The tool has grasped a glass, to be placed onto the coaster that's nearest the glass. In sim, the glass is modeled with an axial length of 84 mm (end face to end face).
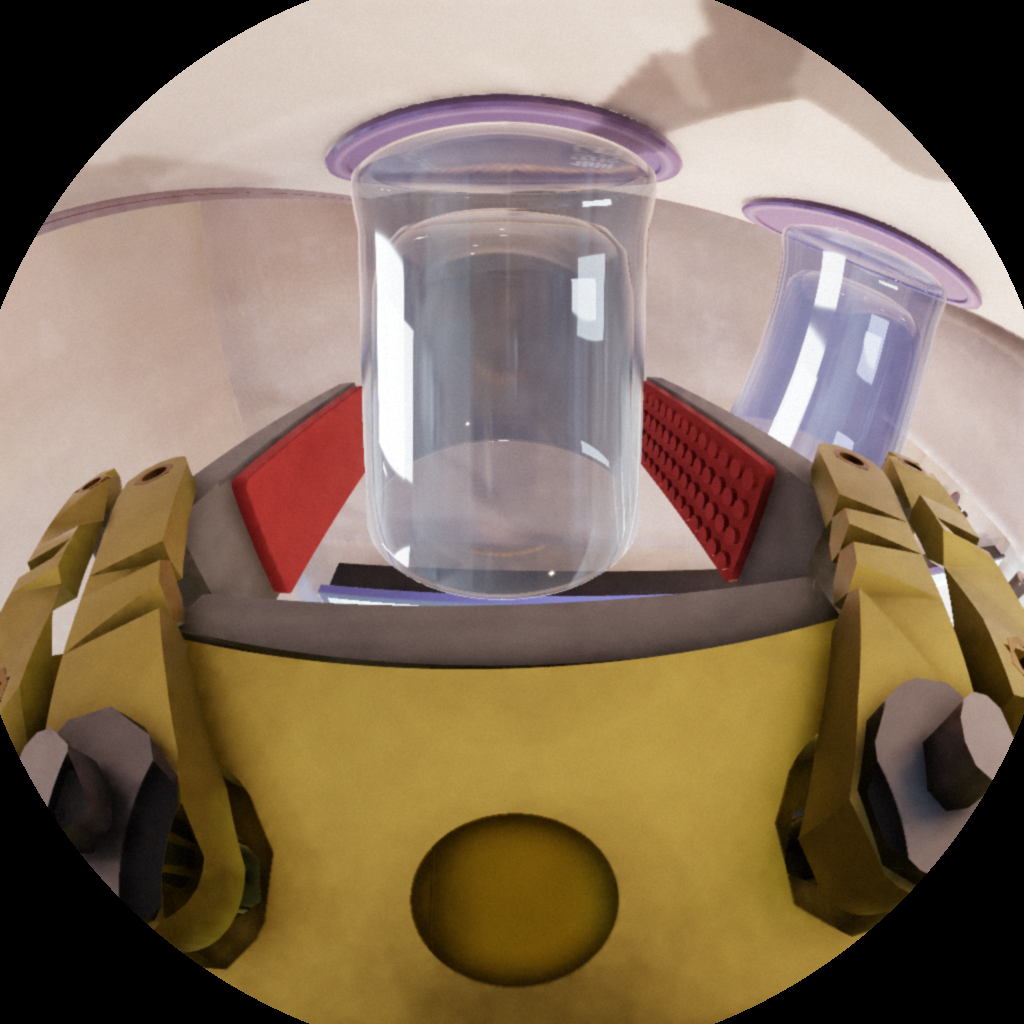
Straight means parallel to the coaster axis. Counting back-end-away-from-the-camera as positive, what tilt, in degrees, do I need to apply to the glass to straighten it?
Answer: 4 degrees

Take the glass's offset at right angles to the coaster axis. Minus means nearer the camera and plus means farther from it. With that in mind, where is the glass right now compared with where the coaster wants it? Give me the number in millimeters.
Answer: -20 mm

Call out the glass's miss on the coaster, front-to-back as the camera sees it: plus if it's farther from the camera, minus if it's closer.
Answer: -20 mm
